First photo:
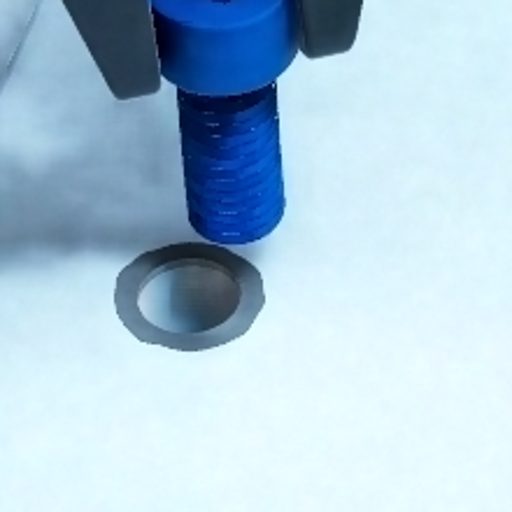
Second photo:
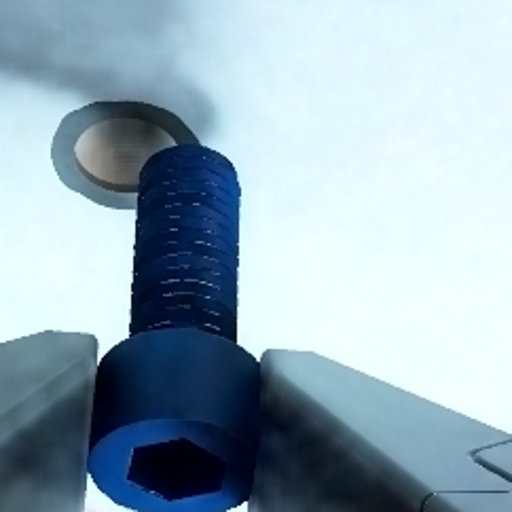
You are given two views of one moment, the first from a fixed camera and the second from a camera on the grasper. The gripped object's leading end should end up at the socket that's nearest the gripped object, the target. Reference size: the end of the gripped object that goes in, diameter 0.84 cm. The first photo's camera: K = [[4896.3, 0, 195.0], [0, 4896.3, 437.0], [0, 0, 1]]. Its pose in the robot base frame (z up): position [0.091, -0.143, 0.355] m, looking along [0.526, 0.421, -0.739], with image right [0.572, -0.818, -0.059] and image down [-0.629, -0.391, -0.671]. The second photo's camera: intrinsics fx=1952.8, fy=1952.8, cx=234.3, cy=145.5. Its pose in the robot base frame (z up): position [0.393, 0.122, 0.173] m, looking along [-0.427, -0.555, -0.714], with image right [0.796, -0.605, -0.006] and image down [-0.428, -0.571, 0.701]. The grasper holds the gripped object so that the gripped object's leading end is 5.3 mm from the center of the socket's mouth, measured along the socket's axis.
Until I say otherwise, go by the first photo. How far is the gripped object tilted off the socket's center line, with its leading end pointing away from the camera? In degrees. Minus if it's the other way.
3
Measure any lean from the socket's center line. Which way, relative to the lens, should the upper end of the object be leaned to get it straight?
Away from the lens
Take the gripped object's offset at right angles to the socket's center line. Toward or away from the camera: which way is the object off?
Away from the camera
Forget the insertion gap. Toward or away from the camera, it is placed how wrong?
Too far away from the camera
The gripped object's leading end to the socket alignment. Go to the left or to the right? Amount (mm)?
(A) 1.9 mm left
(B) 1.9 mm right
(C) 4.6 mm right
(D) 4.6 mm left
D
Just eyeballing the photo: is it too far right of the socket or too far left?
It's too far right.
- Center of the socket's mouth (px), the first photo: (189, 295)
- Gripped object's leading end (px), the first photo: (236, 213)
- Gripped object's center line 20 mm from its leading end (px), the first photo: (223, 47)
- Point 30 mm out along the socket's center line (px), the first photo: (166, 36)
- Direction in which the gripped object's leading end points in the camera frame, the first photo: [0.06, 0.64, 0.77]
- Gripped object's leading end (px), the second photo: (190, 178)
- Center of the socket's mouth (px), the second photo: (126, 156)
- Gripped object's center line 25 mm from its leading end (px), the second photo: (176, 437)
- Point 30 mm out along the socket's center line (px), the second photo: (107, 447)
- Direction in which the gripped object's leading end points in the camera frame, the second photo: [0.02, -0.73, 0.68]
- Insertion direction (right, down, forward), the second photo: [0.01, -0.70, 0.71]
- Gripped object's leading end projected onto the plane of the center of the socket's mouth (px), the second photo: (191, 132)
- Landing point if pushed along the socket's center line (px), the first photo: (240, 257)
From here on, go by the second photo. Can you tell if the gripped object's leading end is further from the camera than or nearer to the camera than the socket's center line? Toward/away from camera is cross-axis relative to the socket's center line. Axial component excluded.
Nearer
